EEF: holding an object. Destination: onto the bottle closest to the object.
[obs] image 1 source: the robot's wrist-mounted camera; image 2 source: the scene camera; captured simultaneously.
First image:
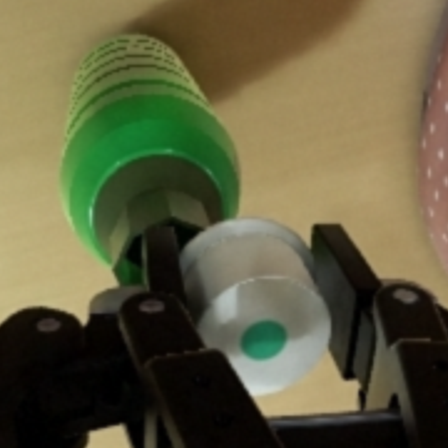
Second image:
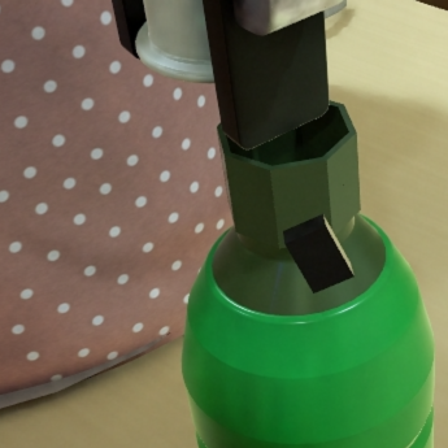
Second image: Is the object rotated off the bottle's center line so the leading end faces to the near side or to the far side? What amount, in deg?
Near side, 1 degree
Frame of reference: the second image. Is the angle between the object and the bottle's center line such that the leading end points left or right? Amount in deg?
Left, 1 degree
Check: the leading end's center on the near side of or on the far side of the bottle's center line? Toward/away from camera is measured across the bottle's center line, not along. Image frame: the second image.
Far side
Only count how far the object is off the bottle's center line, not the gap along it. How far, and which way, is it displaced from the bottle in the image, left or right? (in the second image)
10 mm left
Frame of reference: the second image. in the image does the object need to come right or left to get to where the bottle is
right
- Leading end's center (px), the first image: (242, 285)
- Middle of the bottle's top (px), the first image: (169, 270)
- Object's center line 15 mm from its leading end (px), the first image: (256, 319)
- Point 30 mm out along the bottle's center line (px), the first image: (184, 333)
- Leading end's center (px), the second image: (225, 40)
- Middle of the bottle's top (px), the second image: (286, 128)
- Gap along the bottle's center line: 15 mm
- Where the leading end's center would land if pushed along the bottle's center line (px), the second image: (234, 103)
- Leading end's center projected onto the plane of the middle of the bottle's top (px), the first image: (231, 257)
